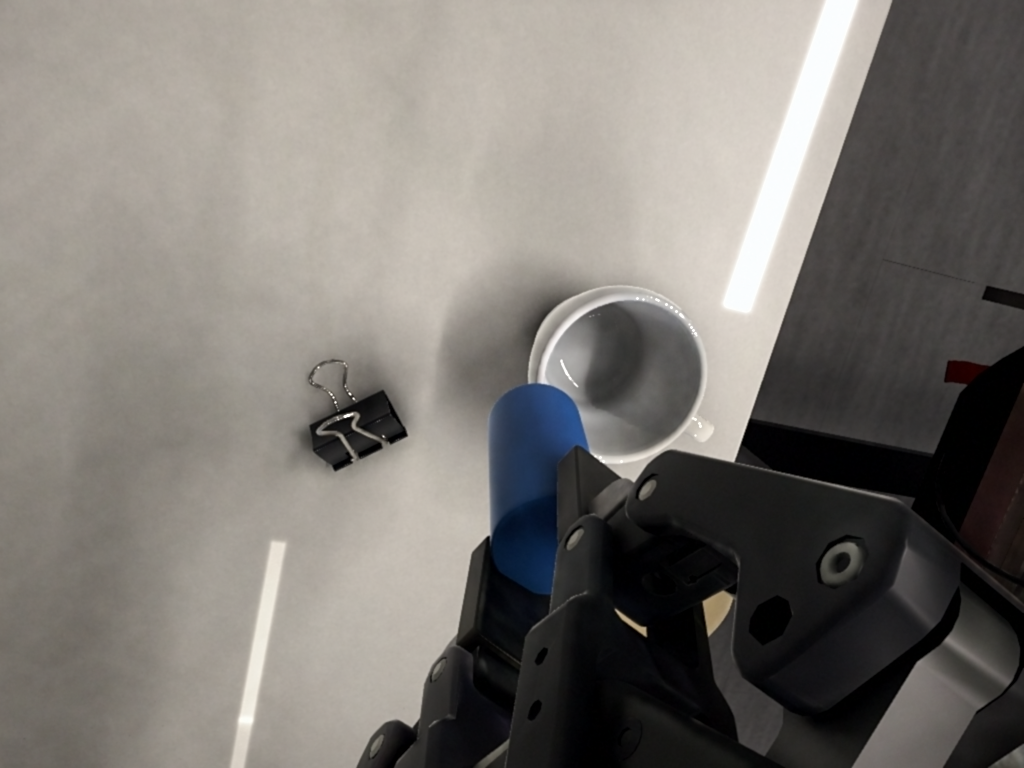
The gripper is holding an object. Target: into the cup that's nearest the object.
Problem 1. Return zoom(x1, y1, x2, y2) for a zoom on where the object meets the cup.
zoom(150, 190, 690, 730)
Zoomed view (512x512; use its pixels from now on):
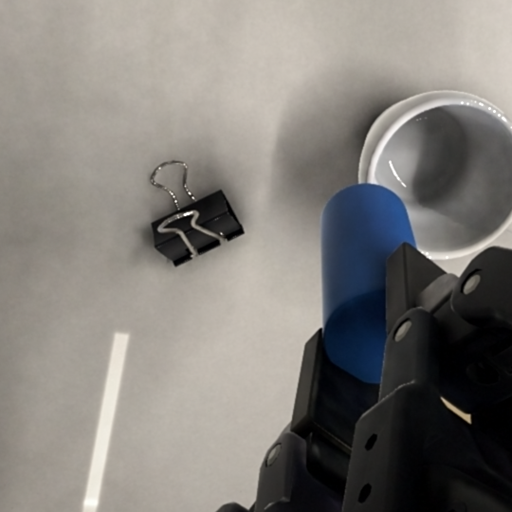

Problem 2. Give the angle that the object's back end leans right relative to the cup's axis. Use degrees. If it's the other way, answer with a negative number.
-7

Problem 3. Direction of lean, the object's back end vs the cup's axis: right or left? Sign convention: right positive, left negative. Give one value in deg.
-7

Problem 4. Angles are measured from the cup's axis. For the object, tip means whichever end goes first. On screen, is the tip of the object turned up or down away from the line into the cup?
up

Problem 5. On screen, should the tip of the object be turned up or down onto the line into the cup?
down

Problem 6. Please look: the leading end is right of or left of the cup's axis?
Left

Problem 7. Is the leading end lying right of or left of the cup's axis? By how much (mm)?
Left, 34.7 mm

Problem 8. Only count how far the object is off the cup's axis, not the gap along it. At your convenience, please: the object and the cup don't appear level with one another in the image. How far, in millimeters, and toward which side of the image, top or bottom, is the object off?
Toward the bottom, 6.7 mm
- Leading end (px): (364, 222)
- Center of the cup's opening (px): (448, 181)
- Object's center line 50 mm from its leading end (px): (377, 313)
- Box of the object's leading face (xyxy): [320, 182, 407, 259]
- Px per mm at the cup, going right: 2.7
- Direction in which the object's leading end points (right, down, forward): [-0.04, -0.43, 0.90]
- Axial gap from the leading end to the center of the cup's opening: 18.2 mm
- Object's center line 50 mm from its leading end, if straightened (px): (401, 289)
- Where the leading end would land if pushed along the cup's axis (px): (354, 204)
